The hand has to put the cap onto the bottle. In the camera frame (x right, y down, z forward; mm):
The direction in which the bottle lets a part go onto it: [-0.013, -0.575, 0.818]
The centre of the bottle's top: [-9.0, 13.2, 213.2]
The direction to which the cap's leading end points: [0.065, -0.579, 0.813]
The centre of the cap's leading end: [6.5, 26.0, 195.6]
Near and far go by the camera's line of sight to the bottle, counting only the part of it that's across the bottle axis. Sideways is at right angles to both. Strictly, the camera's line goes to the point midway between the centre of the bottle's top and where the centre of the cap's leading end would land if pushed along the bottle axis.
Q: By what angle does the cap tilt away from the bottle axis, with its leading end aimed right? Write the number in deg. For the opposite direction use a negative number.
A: 4

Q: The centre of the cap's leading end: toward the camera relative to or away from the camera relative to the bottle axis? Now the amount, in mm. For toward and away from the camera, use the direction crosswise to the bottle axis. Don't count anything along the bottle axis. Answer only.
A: Away, 0.5 mm

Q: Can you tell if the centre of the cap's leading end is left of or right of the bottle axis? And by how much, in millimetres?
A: Right, 15.1 mm
